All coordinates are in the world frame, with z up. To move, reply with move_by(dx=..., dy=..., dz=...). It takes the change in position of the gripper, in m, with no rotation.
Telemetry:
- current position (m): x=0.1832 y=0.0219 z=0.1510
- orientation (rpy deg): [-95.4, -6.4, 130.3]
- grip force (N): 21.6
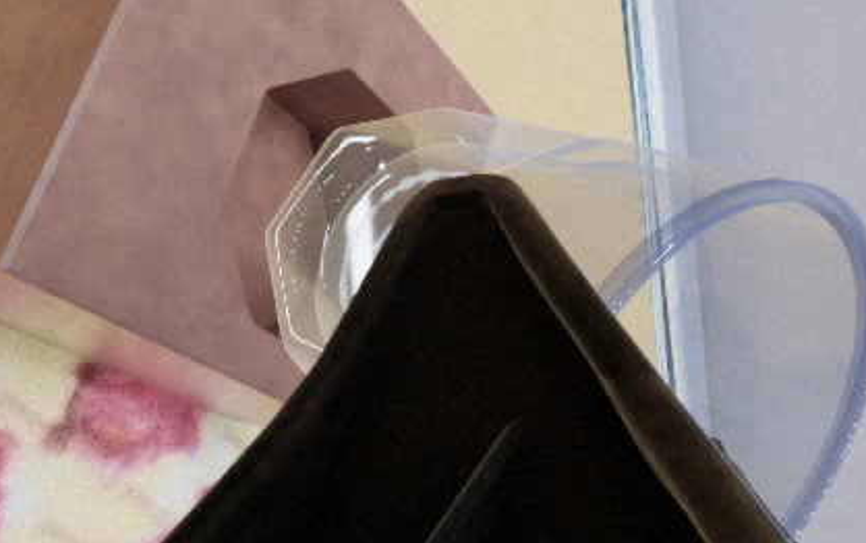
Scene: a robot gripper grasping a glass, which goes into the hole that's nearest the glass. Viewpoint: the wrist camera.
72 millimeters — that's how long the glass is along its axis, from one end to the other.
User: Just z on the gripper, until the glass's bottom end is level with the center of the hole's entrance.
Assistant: move_by(dx=0.0000, dy=0.0000, dz=-0.0250)

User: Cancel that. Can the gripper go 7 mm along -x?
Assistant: move_by(dx=-0.0070, dy=0.0000, dz=0.0000)
